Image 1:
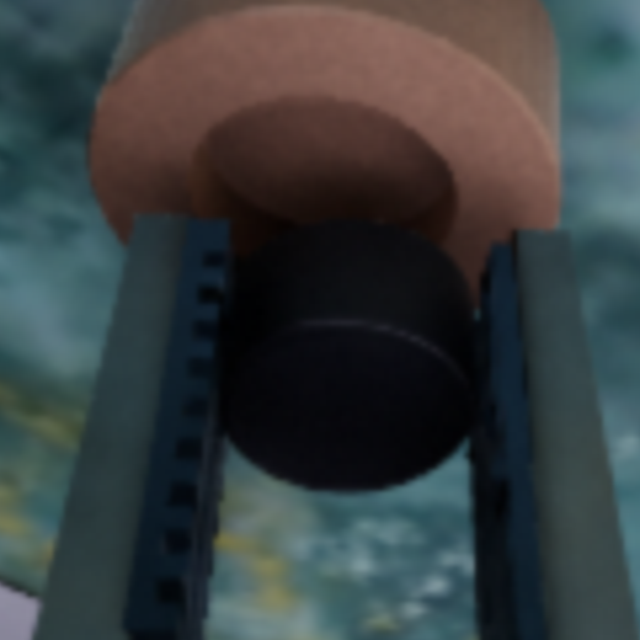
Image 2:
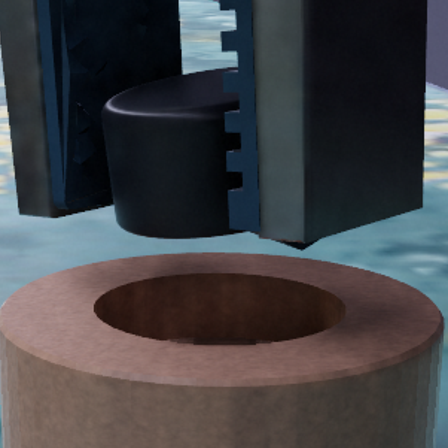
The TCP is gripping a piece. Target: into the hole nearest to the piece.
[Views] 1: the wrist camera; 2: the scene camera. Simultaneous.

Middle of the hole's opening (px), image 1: [322, 197]
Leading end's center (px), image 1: [350, 311]
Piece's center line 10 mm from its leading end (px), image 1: [348, 383]
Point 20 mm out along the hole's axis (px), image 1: [296, 349]
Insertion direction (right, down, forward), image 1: [0.06, -0.67, 0.74]
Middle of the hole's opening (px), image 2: [219, 305]
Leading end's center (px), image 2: [224, 205]
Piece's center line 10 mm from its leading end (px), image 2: [212, 121]
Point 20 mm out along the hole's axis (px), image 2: [221, 131]
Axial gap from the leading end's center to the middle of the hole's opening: 1.02 cm
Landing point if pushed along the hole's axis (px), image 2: [223, 288]
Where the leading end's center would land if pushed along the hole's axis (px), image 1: [360, 238]
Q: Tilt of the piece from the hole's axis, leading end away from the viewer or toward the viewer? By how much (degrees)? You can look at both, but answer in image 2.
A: 3.1 deg away
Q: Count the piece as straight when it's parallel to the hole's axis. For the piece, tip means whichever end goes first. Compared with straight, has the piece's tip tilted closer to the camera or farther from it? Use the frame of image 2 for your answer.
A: Farther from the camera.
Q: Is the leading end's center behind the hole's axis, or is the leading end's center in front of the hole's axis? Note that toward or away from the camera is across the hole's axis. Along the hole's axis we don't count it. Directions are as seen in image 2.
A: Behind
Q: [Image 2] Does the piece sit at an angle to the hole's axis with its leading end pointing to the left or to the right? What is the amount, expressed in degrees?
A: 8.6 deg right
